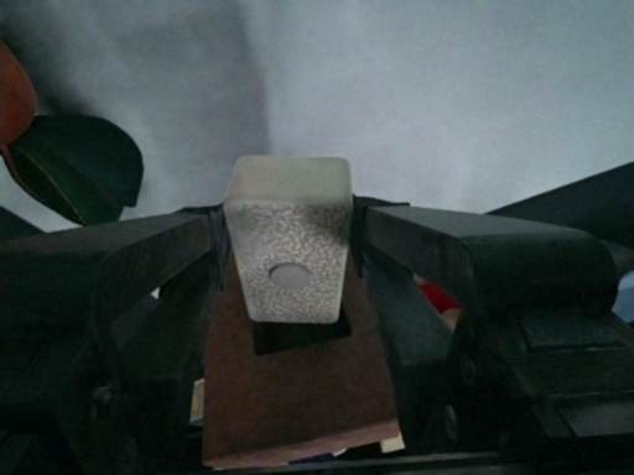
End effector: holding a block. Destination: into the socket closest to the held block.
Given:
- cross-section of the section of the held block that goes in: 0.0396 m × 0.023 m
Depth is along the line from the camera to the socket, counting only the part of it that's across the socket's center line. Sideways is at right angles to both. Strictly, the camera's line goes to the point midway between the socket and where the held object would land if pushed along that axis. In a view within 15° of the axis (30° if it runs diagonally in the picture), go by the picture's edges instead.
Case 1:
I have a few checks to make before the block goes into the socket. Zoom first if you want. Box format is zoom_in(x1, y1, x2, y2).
zoom_in(130, 130, 430, 430)
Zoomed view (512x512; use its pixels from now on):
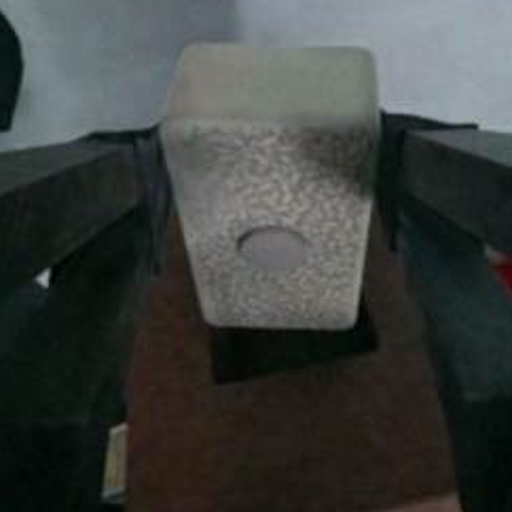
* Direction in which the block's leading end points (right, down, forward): [0.00, 0.67, 0.74]

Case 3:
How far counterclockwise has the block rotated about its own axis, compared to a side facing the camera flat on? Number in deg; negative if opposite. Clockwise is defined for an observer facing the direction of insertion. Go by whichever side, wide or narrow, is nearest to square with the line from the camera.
-8
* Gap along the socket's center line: 6 mm

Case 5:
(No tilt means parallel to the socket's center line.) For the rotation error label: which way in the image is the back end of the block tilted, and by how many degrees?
Right, 8°

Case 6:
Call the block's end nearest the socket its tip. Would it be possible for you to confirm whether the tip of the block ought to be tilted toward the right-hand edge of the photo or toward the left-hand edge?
It ought to be tilted toward the right-hand edge.
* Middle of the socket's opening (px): (289, 319)
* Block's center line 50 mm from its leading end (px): (271, 163)

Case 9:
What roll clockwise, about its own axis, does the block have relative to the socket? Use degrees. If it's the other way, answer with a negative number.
12

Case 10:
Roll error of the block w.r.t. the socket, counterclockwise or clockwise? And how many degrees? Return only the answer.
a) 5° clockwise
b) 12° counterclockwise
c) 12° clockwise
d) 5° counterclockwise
c
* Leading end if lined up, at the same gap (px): (285, 310)
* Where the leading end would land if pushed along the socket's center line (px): (286, 300)
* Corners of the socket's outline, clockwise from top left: (206, 291), (358, 258), (381, 349), (212, 386)

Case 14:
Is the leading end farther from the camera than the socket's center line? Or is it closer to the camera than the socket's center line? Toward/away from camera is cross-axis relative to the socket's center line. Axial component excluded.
Farther

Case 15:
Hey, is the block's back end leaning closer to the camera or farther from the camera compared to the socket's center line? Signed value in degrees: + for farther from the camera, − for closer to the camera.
2
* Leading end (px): (282, 291)
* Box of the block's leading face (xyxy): [207, 254, 351, 332]
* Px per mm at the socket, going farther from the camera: 3.3

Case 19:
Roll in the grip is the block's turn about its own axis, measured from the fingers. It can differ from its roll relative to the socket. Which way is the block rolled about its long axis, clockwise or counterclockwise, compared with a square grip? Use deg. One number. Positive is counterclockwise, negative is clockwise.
-5
